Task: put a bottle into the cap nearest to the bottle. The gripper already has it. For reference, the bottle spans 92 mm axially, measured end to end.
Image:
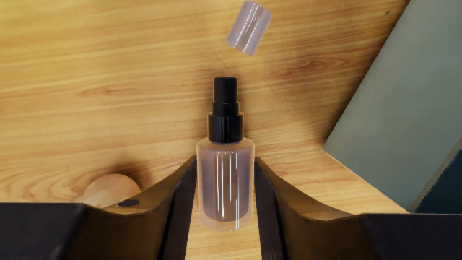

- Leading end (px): (225, 77)
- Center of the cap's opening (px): (239, 48)
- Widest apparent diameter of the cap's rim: 30 px
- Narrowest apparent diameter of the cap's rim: 5 px
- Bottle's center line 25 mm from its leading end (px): (225, 118)
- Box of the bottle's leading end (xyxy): [213, 77, 237, 77]
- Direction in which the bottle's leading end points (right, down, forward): [0.00, -0.98, -0.22]
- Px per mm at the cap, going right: 1.7
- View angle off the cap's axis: 81.7°
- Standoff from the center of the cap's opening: 18.7 mm
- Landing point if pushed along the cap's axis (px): (239, 47)
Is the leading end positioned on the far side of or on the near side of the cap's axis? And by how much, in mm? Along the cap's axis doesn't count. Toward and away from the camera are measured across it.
Hard to tell from this view: somewhere between 10.0 mm to the near side and 7.0 mm to the far side. I'd look again from closer, or from another side.
